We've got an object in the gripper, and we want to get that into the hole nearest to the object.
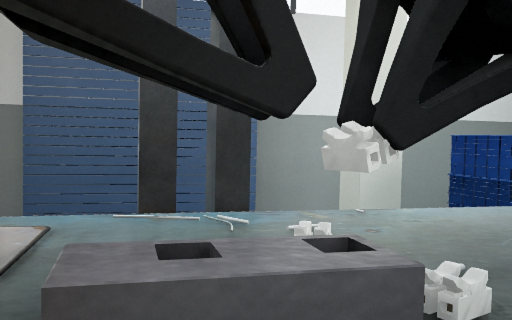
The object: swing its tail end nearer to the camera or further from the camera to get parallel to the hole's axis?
further
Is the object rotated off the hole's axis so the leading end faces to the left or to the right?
right
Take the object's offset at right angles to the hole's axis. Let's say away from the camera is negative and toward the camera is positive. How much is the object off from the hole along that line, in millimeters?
-4.8 mm
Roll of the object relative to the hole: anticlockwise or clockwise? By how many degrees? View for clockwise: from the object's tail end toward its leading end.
anticlockwise, 24 deg
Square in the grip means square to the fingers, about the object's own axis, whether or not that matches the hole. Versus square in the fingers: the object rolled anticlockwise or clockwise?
anticlockwise
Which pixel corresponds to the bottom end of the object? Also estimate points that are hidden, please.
(361, 164)
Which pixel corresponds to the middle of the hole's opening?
(337, 244)
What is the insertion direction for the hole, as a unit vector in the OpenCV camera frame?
[-0.02, 1.00, 0.05]
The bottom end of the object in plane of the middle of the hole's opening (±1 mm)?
no
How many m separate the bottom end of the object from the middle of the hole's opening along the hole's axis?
0.0271 m
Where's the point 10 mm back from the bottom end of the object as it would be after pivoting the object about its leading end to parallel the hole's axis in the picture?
(362, 135)
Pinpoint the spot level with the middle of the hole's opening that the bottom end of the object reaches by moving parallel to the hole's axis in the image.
(359, 242)
